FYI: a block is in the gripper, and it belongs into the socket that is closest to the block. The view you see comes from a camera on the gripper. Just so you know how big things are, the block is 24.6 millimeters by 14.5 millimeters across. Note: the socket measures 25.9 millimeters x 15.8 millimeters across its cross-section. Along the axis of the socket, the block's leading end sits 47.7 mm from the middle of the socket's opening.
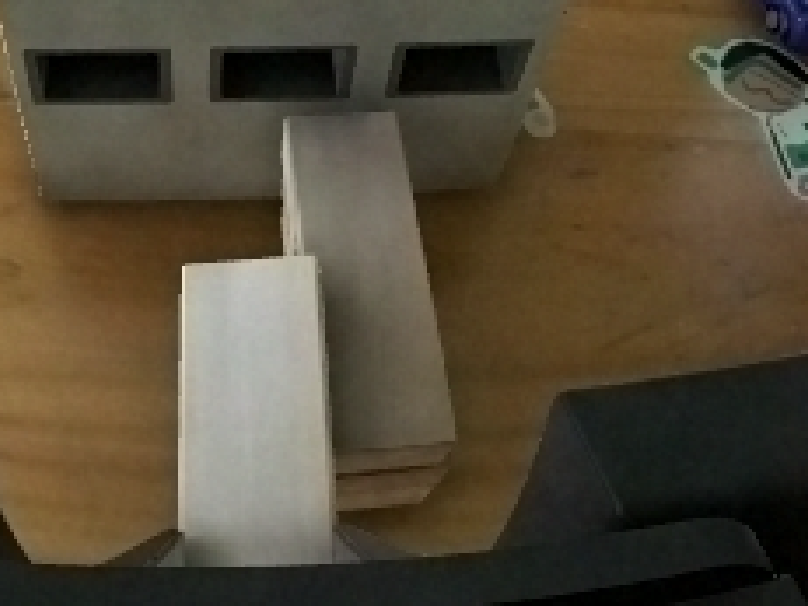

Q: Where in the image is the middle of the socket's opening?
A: x=282, y=74

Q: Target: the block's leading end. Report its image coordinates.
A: x=253, y=276

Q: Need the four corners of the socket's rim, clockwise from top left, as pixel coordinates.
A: x=222, y=51, x=345, y=49, x=338, y=95, x=221, y=98

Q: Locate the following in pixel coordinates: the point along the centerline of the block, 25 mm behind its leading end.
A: x=257, y=401

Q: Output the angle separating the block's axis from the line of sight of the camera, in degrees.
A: 63

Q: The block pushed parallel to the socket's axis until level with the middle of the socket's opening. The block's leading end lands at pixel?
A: x=241, y=75

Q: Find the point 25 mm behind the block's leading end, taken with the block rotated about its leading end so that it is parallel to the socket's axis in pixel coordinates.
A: x=261, y=401

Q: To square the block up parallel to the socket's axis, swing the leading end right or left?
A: left

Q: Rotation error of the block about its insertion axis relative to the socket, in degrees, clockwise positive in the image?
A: -9

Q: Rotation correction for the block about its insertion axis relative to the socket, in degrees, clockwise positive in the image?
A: +9
